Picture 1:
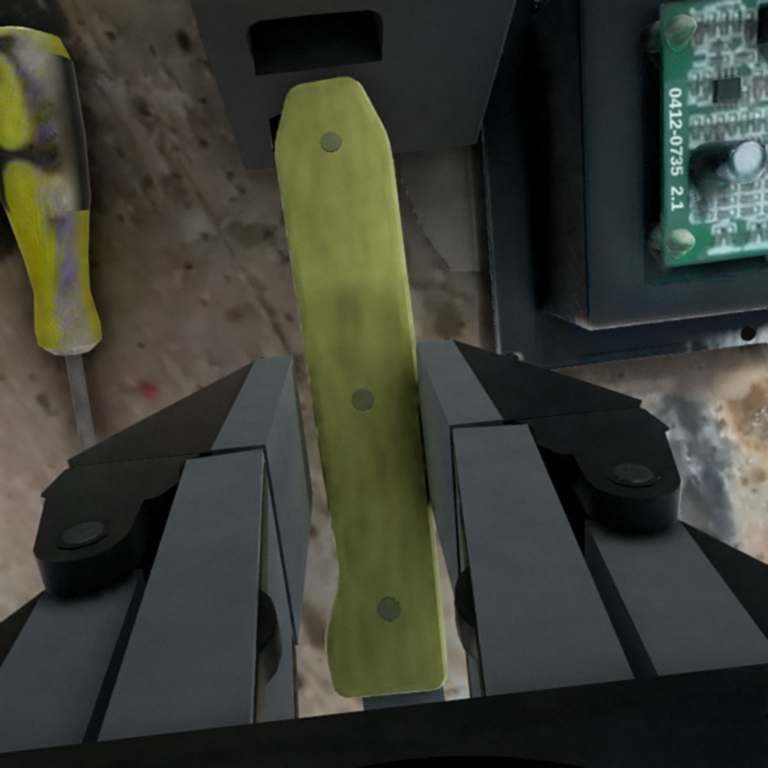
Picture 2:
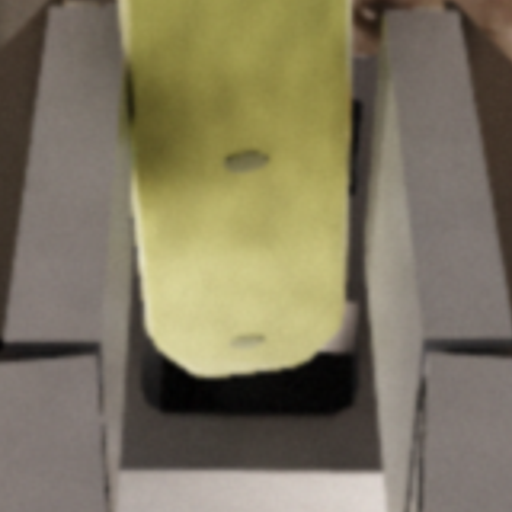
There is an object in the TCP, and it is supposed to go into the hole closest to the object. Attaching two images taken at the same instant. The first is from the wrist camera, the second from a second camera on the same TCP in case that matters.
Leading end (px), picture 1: [324, 89]
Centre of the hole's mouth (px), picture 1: [316, 43]
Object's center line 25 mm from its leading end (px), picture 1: [340, 215]
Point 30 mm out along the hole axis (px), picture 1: [336, 180]
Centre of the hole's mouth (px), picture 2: [251, 358]
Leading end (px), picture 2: [247, 340]
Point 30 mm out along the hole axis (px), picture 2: [245, 300]
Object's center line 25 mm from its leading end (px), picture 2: [245, 259]
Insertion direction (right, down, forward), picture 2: [-0.07, 0.39, 0.92]
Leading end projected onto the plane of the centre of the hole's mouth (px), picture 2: [249, 359]
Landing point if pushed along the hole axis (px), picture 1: [317, 42]
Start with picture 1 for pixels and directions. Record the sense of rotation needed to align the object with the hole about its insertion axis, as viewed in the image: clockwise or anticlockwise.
clockwise
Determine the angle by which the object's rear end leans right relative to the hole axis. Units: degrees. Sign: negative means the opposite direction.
-1
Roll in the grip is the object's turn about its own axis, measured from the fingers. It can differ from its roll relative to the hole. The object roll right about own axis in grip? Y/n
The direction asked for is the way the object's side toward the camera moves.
No
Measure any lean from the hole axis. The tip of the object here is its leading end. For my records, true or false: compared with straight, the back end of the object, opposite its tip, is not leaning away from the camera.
False
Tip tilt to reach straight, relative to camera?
7° away from the camera.
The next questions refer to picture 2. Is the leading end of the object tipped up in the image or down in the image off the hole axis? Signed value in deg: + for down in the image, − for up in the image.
7
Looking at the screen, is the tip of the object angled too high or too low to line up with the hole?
Too low
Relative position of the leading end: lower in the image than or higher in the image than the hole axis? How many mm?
0.2 mm lower
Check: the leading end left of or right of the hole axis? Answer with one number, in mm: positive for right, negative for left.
-0.2
